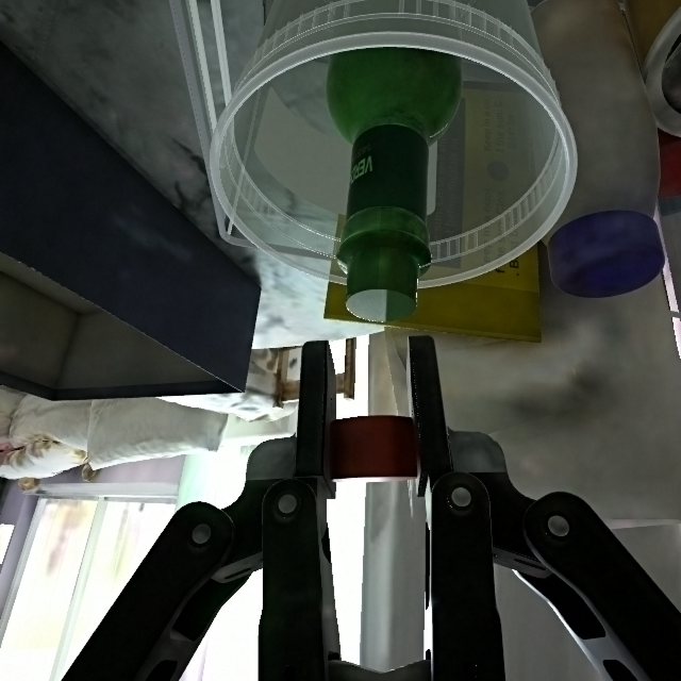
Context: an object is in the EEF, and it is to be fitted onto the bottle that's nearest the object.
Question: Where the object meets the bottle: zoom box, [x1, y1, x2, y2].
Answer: [280, 220, 560, 500]
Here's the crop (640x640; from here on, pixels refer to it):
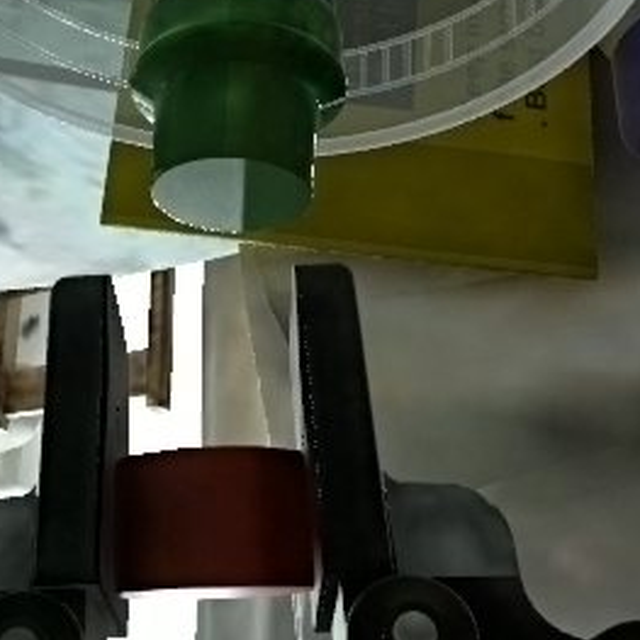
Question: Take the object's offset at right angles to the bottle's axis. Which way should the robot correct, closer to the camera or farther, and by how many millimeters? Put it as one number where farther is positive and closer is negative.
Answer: -1.9 mm
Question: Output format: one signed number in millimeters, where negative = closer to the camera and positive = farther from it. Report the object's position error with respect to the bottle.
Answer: 1.9
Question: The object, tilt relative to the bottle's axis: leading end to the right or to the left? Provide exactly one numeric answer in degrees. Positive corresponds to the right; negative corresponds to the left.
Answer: -7
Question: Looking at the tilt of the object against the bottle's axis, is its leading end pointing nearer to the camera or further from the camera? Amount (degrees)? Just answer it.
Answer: 5° nearer
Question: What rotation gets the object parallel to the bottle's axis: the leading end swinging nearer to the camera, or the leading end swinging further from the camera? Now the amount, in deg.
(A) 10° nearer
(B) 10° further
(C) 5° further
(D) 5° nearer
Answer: C
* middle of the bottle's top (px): (231, 197)
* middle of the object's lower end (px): (209, 463)
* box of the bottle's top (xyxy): [150, 157, 313, 233]
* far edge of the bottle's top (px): (228, 233)
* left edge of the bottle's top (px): (148, 192)
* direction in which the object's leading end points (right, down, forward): [-0.03, -0.95, 0.32]
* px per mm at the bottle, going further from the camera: 3.7
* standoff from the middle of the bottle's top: 33.2 mm
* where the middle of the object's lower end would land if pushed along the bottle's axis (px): (226, 204)
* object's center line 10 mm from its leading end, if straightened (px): (203, 551)
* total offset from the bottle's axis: 2.0 mm
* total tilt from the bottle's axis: 8°
